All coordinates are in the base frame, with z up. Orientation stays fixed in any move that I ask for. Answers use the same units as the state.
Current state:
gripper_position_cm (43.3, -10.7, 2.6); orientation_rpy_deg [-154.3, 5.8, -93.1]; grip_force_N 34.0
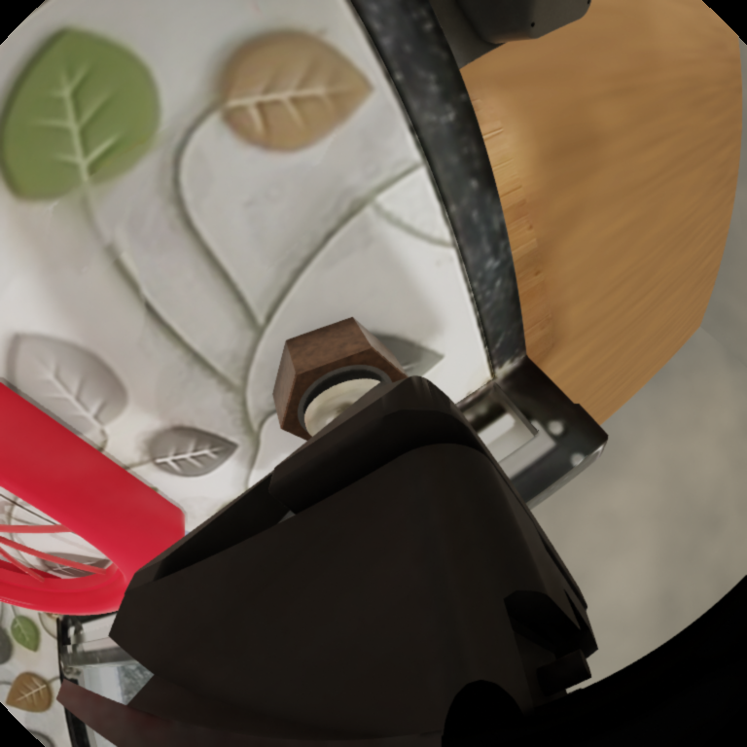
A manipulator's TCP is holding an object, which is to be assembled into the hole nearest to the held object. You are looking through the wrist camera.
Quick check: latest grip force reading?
34.0 N

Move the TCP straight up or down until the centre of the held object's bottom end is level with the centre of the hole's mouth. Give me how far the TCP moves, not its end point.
(0.0, 0.0, -0.4)
